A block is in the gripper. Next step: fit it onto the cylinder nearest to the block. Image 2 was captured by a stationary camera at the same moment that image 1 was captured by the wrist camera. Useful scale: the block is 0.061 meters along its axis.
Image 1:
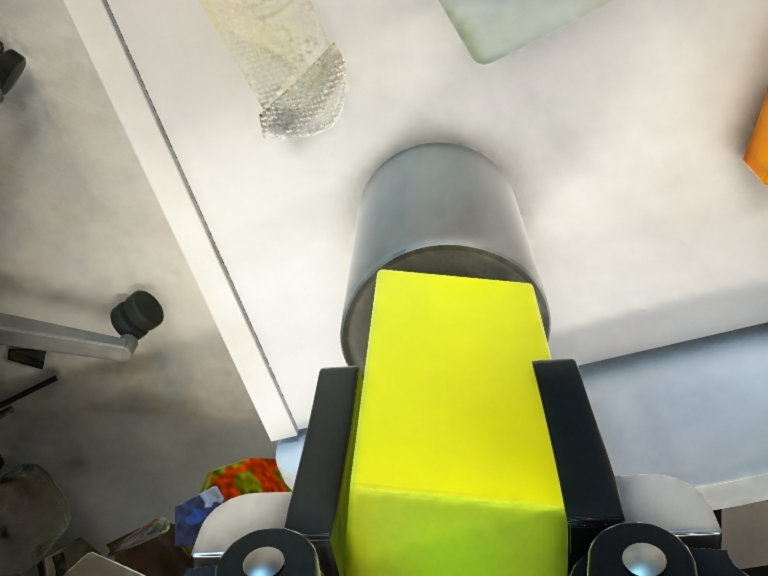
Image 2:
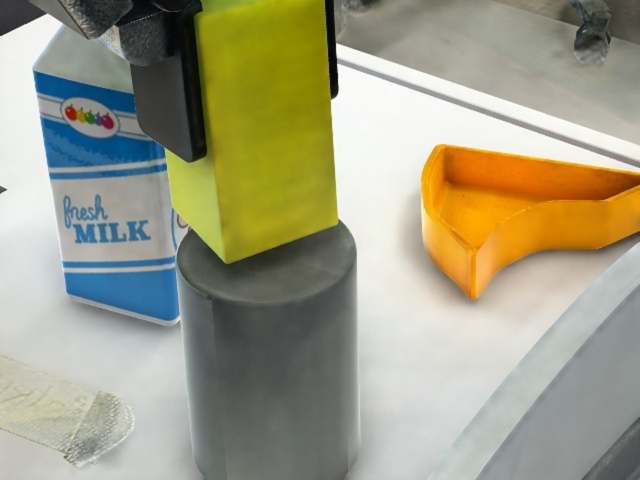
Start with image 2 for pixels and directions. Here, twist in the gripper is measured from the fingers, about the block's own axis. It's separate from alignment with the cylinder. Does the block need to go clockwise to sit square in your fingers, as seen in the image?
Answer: No
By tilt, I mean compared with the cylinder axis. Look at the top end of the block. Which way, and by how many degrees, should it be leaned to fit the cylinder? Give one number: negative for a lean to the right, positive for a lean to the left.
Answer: -2°
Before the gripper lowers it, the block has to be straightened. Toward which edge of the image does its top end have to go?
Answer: Right
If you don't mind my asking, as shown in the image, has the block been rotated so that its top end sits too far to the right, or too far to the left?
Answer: Its top end sits 2° too far to the left.
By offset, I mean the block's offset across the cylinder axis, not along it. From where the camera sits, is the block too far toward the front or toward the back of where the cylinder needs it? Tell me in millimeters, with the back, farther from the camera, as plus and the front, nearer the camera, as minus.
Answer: +3.1 mm
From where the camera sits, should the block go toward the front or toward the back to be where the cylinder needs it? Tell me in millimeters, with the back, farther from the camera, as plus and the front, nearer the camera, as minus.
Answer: -3.1 mm
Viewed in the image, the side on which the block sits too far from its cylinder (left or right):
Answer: Left
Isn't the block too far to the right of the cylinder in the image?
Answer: No
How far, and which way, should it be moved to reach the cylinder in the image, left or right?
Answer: 1.9 mm right
